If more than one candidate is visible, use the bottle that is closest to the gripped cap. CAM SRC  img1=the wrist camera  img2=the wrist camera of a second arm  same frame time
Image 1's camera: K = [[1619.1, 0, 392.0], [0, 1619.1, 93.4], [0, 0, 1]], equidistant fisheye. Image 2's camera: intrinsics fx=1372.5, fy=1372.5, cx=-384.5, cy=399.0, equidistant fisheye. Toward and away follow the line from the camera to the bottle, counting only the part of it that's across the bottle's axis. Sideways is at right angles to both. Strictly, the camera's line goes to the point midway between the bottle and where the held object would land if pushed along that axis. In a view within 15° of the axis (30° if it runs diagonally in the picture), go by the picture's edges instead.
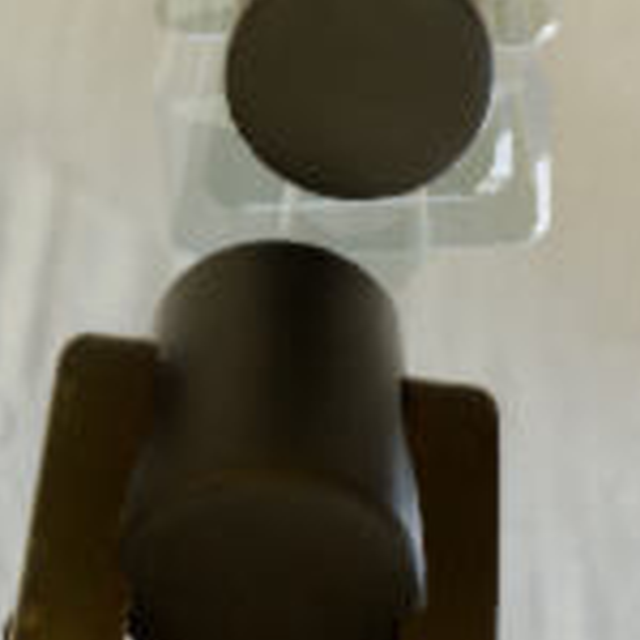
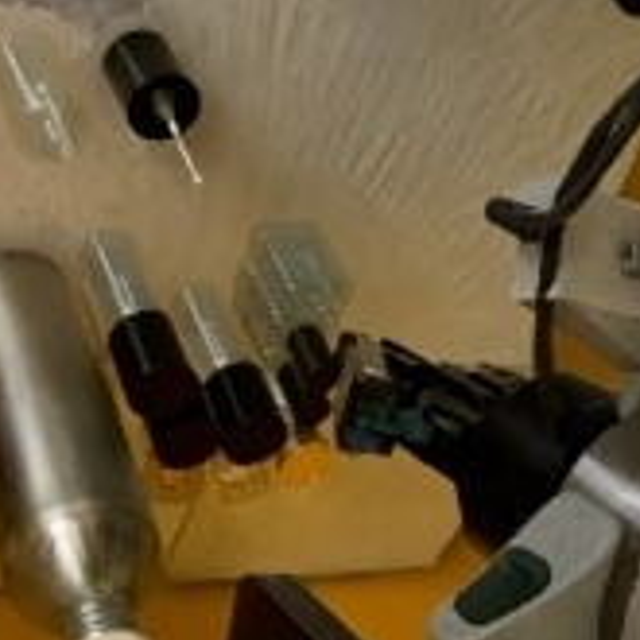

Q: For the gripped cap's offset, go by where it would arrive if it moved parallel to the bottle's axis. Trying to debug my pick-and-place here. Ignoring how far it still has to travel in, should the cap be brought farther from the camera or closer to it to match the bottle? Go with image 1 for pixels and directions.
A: Farther
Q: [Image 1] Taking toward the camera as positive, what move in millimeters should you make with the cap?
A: -1 mm
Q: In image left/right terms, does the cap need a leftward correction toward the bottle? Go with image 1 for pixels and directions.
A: No
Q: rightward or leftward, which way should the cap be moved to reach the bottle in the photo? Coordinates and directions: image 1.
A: rightward
